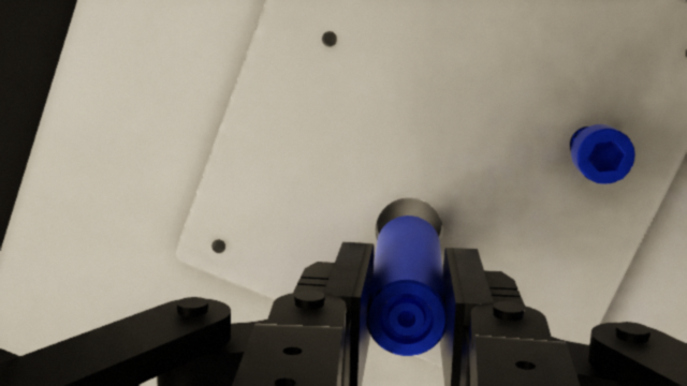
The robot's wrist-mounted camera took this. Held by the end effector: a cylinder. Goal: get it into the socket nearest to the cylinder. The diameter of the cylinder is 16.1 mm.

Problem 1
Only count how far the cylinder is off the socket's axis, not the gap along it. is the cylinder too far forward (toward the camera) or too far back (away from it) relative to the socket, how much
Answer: too far back, 3 mm
